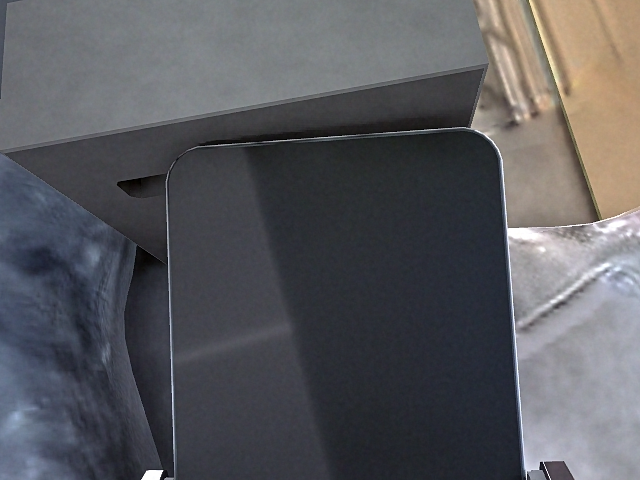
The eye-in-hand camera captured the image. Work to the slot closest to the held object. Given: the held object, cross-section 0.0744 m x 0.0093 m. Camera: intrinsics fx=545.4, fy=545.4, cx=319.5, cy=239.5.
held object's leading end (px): (328, 140)
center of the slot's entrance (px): (266, 167)
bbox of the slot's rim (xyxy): [113, 130, 416, 199]
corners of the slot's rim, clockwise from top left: (113, 182), (416, 130), (413, 152), (134, 199)
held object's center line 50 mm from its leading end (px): (340, 363)
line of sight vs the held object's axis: 75.6 deg
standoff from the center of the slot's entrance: 4 mm
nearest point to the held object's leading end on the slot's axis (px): (268, 181)
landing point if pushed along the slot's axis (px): (326, 125)

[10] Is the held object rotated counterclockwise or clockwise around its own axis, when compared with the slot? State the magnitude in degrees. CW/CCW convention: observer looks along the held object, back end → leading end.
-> clockwise, 0.2 deg

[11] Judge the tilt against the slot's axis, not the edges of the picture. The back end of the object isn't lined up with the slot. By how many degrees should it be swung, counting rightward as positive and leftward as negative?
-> +4.4°

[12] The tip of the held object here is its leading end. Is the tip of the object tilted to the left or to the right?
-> The tip is tilted to the right.

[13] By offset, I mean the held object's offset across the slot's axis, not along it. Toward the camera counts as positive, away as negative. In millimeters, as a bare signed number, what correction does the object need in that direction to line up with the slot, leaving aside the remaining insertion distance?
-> -18

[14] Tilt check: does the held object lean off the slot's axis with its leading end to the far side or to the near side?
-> near side

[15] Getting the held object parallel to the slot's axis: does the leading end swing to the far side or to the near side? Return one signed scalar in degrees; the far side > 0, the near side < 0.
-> 14.3
